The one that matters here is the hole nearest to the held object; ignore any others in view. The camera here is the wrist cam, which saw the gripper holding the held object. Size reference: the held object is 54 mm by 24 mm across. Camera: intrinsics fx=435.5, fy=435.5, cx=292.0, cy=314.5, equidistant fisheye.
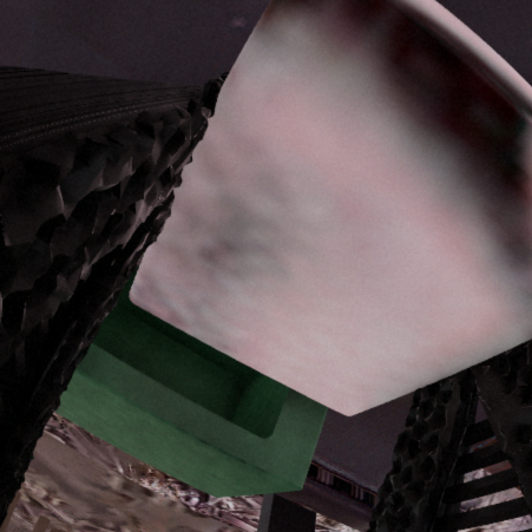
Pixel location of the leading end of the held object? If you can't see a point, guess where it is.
[261, 320]
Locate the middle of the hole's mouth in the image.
[181, 327]
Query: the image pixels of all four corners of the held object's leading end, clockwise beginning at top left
[175, 220], [367, 334], [348, 420], [124, 302]
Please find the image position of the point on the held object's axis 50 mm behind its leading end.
[421, 174]
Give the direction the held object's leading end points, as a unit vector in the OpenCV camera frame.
[-0.48, 0.40, 0.78]
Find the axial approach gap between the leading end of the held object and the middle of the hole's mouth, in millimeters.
9.6 mm
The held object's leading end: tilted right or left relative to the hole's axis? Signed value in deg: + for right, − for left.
-1
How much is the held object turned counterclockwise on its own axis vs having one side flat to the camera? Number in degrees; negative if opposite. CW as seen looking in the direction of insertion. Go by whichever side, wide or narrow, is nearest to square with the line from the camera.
+22
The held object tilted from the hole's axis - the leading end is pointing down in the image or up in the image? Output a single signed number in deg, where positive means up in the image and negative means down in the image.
-1
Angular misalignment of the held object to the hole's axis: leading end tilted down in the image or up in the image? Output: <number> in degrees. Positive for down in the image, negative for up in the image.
+1
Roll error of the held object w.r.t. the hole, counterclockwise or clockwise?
counterclockwise
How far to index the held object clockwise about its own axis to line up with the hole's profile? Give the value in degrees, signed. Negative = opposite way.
+3
